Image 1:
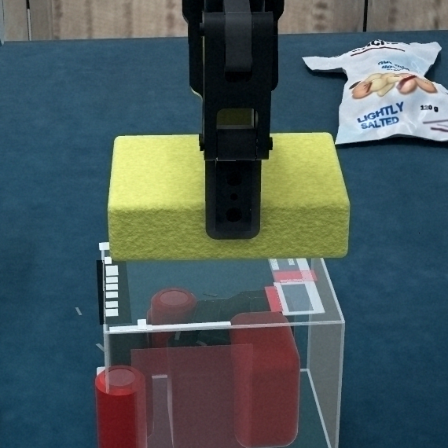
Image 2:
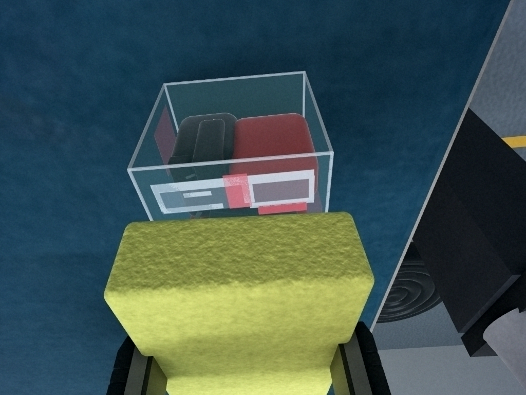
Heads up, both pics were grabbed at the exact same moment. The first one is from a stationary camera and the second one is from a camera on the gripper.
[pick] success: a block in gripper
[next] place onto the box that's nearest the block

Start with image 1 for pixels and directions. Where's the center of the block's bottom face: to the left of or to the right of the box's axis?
right

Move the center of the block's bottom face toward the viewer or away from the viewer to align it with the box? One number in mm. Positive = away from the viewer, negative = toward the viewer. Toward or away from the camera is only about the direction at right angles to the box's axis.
1

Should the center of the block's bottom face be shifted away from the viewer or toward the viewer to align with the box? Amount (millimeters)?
away, 1 mm

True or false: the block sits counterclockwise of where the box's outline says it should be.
False.

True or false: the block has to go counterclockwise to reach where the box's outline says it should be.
True.

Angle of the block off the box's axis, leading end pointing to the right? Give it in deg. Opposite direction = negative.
0
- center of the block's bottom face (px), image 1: [225, 221]
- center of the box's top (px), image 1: [213, 278]
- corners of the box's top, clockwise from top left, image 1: [95, 241], [315, 231], [346, 320], [97, 332]
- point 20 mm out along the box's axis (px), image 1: [213, 239]
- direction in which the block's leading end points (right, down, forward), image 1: [0.02, 0.88, 0.48]
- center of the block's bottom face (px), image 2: [246, 294]
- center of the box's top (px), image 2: [244, 246]
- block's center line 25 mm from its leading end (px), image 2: [248, 358]
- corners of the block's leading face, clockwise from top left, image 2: [126, 219], [350, 208], [317, 339], [183, 348]
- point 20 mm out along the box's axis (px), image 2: [244, 282]
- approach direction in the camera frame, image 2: [-0.04, -0.68, 0.73]
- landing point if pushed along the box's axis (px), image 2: [246, 239]
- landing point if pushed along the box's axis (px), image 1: [225, 279]
